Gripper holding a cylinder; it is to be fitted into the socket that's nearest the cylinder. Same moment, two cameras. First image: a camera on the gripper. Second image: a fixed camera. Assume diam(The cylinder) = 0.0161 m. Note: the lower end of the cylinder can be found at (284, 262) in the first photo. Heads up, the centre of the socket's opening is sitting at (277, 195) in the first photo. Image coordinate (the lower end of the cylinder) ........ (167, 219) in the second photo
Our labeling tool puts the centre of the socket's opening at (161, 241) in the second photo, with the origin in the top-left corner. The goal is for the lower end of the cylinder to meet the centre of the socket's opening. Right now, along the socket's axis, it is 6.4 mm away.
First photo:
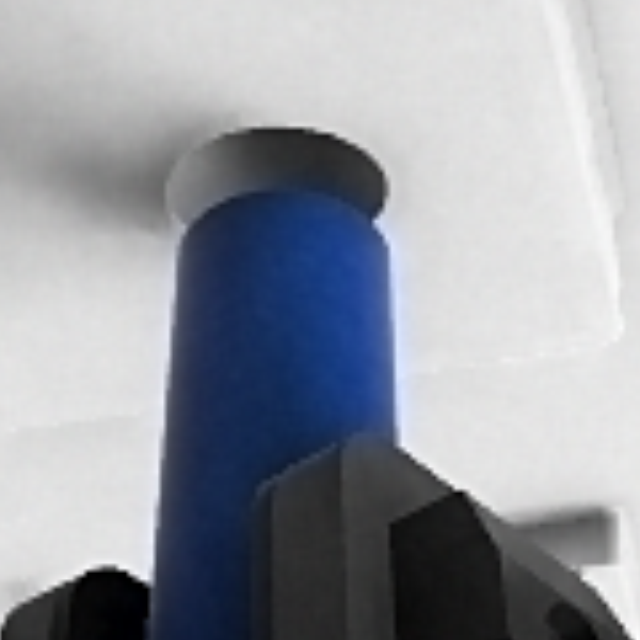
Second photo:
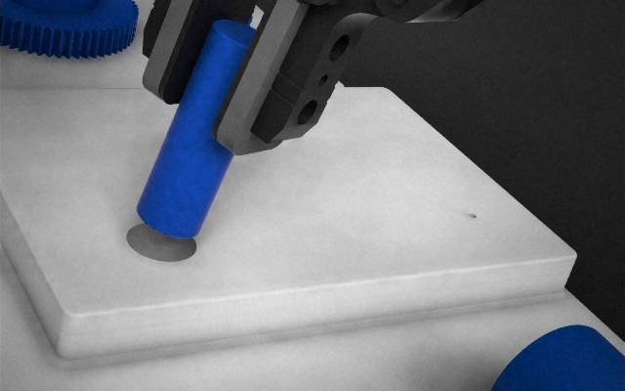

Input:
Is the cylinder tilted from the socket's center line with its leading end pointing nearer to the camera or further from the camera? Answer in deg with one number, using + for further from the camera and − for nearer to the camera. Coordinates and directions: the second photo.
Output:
-4
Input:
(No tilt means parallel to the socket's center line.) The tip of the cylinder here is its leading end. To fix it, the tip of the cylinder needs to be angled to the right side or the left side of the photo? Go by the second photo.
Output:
It needs to be angled to the right side.
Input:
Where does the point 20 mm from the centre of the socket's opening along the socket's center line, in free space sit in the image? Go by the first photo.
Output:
(278, 425)
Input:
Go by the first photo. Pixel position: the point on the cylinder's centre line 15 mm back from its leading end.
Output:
(281, 418)
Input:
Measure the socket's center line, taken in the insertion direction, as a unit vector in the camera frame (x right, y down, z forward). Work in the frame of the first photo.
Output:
[-0.01, -0.81, 0.59]
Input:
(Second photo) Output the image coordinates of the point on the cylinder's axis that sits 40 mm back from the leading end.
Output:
(231, 72)
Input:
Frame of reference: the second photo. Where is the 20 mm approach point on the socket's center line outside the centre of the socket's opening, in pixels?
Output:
(176, 169)
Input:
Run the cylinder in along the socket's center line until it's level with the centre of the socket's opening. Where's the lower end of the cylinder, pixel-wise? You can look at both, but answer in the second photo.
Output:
(163, 242)
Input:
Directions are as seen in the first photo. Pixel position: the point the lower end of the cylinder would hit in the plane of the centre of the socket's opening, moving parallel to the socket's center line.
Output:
(283, 193)
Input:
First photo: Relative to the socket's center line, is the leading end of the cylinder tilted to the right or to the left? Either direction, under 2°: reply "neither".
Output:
neither
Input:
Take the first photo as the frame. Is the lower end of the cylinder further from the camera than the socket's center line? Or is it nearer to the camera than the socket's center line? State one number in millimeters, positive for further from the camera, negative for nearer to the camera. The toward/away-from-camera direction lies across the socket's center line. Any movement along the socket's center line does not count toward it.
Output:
-0.3
